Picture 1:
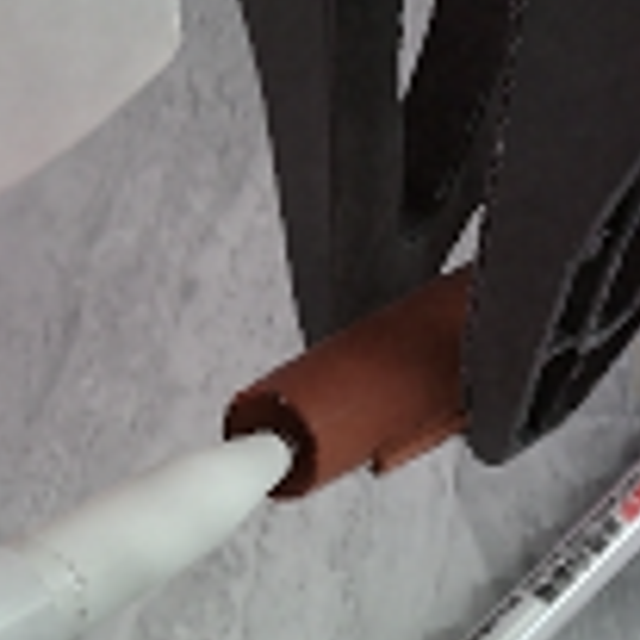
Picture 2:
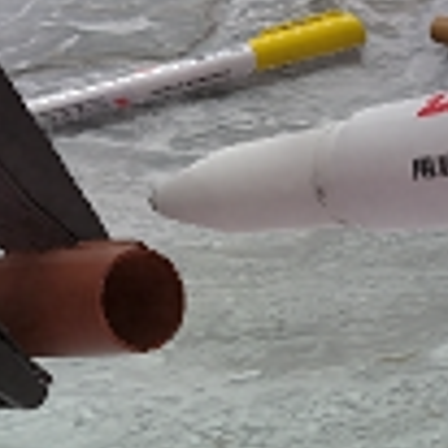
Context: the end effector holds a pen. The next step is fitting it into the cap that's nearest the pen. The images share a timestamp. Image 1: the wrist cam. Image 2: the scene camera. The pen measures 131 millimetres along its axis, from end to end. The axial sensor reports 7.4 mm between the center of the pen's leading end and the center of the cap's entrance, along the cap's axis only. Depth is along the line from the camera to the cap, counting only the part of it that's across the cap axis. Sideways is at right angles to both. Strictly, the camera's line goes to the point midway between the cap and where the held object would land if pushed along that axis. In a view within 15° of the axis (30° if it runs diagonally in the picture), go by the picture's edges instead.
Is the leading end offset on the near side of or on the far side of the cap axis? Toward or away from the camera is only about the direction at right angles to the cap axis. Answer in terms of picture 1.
near side
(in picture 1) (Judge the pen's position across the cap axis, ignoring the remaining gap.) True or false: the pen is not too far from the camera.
True
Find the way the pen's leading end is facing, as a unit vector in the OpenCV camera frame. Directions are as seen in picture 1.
[0.66, -0.39, 0.64]
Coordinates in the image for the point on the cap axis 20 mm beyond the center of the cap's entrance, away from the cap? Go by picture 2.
[263, 294]
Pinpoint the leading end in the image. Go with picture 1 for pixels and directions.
[291, 442]
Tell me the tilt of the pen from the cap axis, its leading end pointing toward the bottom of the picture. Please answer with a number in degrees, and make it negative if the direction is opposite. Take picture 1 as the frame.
0
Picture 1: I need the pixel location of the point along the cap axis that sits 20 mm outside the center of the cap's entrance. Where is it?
[114, 535]
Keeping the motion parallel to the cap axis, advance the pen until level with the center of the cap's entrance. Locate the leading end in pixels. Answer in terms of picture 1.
[346, 410]
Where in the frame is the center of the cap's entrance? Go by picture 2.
[142, 300]
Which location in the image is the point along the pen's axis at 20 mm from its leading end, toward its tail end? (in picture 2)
[286, 183]
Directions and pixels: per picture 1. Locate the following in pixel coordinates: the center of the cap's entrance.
[269, 445]
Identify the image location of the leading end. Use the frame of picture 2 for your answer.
[154, 201]
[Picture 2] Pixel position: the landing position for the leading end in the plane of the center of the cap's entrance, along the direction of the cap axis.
[113, 207]
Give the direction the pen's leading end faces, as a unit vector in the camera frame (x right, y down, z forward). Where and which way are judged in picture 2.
[-0.57, 0.05, 0.82]
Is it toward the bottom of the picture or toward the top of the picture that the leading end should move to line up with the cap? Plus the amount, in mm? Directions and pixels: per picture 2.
9.5 mm down
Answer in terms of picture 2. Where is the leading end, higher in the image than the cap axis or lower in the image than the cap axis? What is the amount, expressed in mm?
9.5 mm higher
